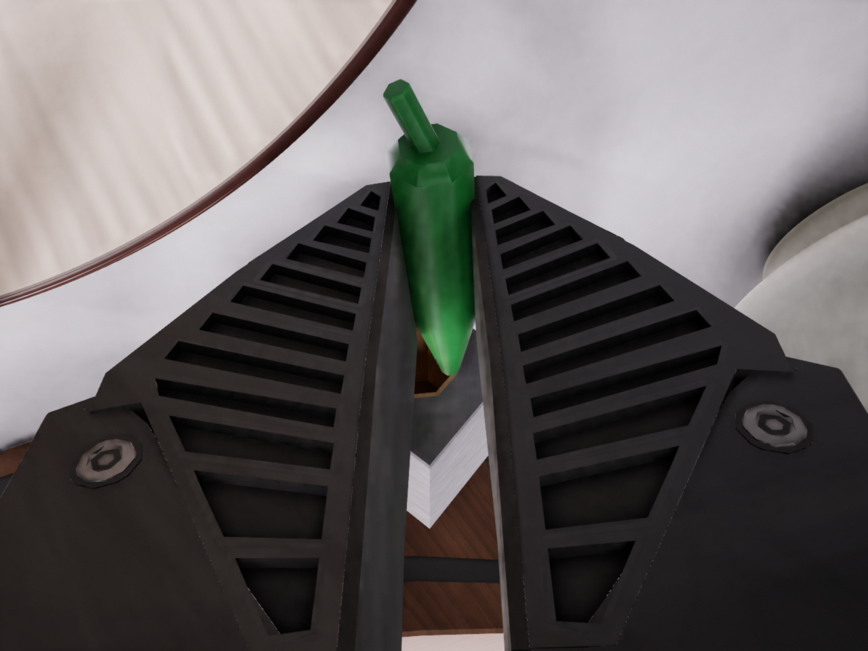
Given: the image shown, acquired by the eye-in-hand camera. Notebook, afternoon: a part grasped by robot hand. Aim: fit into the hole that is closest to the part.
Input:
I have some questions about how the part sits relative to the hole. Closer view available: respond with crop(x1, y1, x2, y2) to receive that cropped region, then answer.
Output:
crop(320, 190, 620, 490)
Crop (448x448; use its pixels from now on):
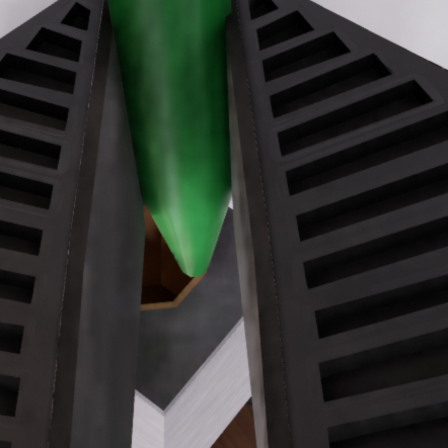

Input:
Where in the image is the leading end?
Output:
(194, 267)

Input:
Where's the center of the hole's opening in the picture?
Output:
(145, 256)

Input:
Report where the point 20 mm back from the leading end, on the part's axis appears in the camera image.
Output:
(184, 156)

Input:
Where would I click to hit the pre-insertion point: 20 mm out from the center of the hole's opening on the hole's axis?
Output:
(142, 165)

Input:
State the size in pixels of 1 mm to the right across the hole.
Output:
8.4

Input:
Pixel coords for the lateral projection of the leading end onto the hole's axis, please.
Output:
(144, 240)

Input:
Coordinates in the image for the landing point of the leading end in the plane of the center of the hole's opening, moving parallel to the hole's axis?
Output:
(194, 282)

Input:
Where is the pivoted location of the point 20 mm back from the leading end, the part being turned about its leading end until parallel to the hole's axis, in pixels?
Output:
(199, 173)

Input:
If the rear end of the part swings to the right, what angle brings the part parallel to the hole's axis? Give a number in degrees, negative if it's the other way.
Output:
4.5

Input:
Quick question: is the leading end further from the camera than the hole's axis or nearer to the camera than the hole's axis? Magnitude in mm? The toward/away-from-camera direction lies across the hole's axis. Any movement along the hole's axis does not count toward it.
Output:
nearer, 3.4 mm

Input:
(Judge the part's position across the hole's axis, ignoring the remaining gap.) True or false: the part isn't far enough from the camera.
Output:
True

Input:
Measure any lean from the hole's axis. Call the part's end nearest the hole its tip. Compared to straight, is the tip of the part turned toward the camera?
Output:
Yes

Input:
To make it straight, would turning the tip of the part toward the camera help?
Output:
No
